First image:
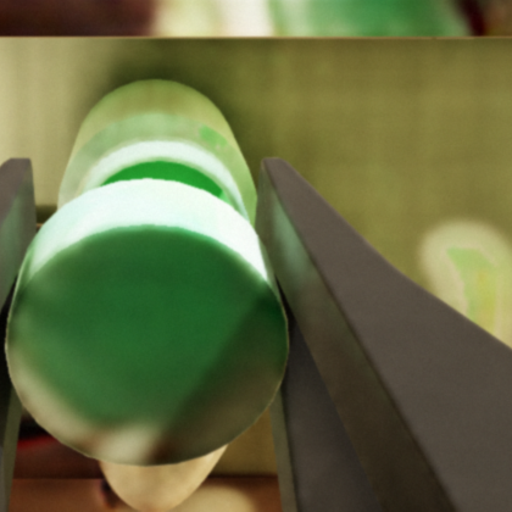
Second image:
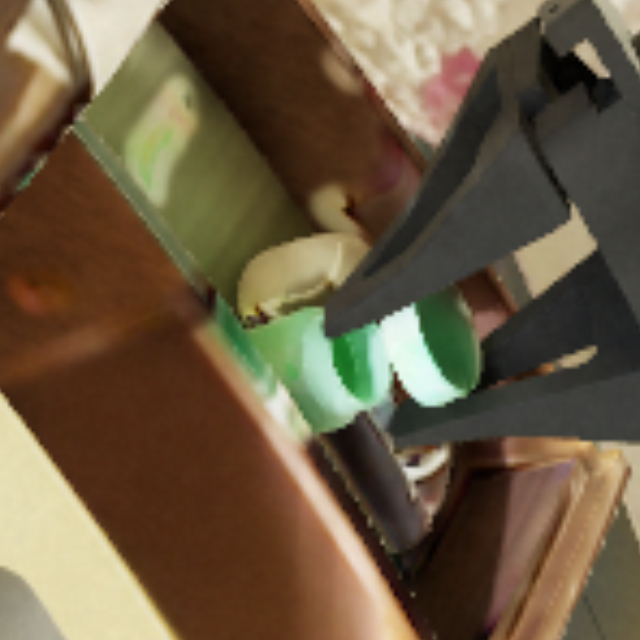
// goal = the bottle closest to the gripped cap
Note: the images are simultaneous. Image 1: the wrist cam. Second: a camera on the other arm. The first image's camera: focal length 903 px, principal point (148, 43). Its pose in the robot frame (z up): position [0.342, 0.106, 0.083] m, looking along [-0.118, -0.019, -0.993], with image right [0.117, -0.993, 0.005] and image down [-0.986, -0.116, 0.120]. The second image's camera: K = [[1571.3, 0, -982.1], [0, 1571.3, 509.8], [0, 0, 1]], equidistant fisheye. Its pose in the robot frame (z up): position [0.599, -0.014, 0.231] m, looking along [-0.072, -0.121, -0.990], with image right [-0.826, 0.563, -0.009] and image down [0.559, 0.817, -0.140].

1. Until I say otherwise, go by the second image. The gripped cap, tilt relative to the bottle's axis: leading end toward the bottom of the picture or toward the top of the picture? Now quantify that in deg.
5 degrees down
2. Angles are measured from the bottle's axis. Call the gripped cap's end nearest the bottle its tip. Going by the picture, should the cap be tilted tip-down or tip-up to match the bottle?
tip-up
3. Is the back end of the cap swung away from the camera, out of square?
Yes
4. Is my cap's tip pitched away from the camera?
No.
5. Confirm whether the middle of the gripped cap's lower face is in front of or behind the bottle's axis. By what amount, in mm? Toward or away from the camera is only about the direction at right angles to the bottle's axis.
0.9 mm behind
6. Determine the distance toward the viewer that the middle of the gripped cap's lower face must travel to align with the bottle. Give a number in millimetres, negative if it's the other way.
+0.9
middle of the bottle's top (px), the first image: (159, 242)
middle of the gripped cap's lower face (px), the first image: (146, 294)
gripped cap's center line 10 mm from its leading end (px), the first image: (147, 346)
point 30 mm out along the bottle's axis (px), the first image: (164, 342)
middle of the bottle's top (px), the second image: (361, 355)
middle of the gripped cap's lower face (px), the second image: (415, 344)
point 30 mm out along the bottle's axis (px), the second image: (448, 326)
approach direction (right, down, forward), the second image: [0.01, 0.14, 0.99]
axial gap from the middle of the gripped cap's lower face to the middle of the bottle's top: 17.6 mm
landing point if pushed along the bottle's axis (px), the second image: (364, 361)
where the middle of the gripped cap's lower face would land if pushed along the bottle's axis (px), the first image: (146, 242)
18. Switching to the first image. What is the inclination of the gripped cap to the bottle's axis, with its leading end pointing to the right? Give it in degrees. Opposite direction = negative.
0
